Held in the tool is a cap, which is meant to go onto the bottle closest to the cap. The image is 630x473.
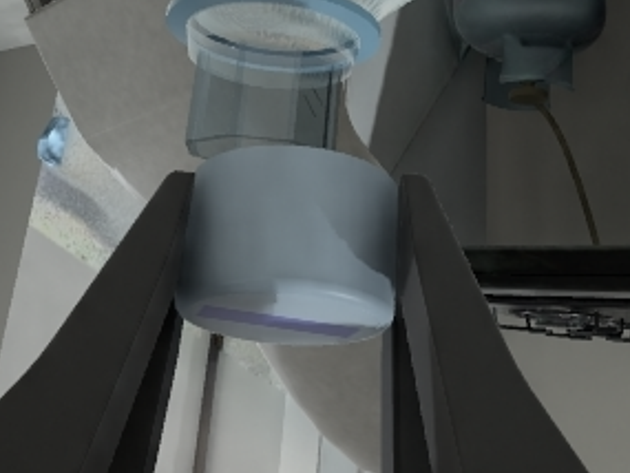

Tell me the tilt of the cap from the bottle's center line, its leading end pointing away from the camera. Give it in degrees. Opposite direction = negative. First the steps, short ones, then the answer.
If it were straight, the cap would be seen about 80° from end-on
It's seen about 67° from end-on
Its rear end leans 80 - 67 = 13° towards the camera, so its leading end points away from the camera
So: 13
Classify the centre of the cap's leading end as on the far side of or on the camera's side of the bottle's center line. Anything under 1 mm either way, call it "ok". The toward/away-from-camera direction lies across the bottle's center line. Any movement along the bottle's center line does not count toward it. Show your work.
Leading end at [296, 192], bottle at [260, 155]
Gap along the axis ≈ 5.7 mm
Pushed straight on, it lands at [299, 151]
Its miss has a component of 7.0 px towards the camera
Scale that way ≈ 1.59 px/mm
Offset = 7.0 / 1.59 = 4.4 mm
So: camera's side
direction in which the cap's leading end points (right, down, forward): [0.04, -0.83, 0.56]
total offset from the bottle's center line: 7.1 mm
